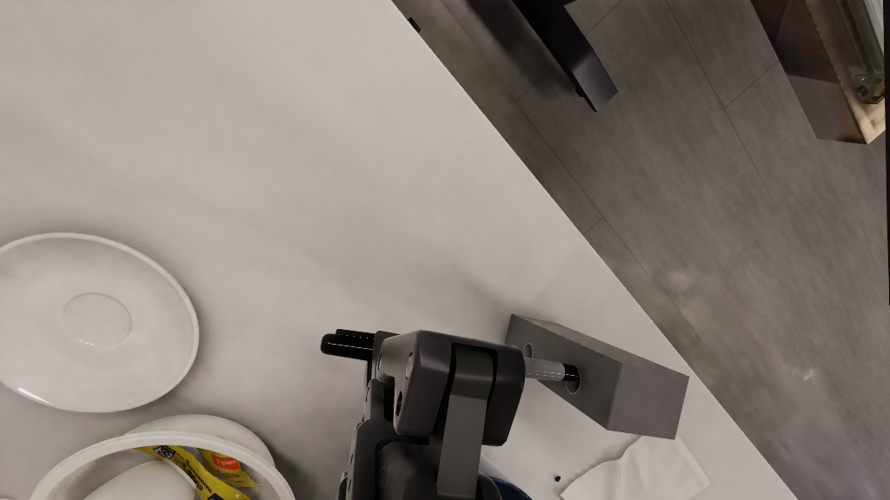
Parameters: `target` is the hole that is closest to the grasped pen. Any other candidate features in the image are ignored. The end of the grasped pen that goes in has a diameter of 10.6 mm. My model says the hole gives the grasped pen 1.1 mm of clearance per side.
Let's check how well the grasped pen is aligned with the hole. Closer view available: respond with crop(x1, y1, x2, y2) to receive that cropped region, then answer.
crop(500, 310, 610, 420)
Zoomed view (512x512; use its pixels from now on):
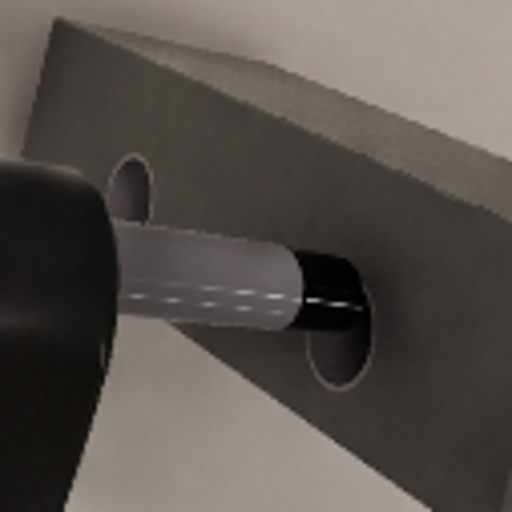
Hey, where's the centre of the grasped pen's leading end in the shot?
(342, 295)
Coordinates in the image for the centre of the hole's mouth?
(339, 330)
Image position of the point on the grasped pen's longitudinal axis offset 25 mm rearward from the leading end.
(165, 273)
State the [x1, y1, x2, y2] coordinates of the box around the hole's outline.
[308, 277, 372, 385]
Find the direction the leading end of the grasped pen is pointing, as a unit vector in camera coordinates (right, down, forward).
[0.92, 0.20, 0.34]
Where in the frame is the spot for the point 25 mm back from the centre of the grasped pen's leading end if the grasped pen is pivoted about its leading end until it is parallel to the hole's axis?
(160, 261)
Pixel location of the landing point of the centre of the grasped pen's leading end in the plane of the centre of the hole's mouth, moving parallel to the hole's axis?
(352, 296)
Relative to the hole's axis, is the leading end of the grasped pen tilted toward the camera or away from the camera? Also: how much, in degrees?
Away, 3 degrees
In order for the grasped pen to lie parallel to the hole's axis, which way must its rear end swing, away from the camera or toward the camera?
Away
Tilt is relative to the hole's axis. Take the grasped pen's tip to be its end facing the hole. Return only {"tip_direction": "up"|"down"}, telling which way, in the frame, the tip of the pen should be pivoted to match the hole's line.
{"tip_direction": "down"}
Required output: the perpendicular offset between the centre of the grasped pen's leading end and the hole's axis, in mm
4.5 mm
